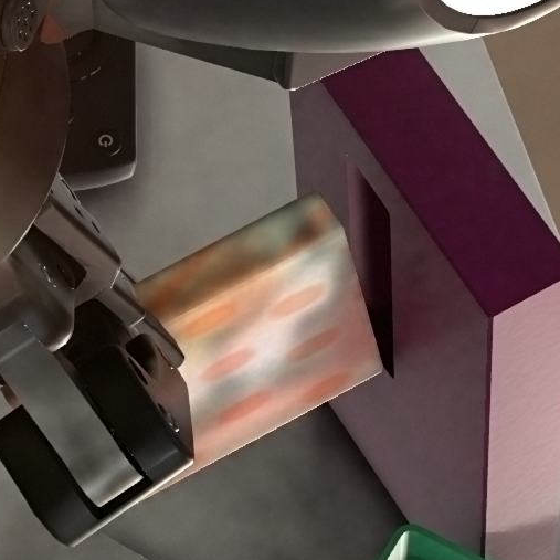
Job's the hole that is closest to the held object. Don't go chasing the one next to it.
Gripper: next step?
Tilt the held object's tail end 6.6 deg to the near side, pivoting on its leading end. Then push it straight in.
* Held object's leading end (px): (352, 282)
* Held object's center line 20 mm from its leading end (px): (270, 328)
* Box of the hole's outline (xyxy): [346, 150, 394, 381]
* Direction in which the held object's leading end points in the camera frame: [0.85, -0.49, 0.17]
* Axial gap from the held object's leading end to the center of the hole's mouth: 4.6 mm
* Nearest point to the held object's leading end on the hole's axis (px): (352, 281)
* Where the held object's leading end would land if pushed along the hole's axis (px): (371, 272)
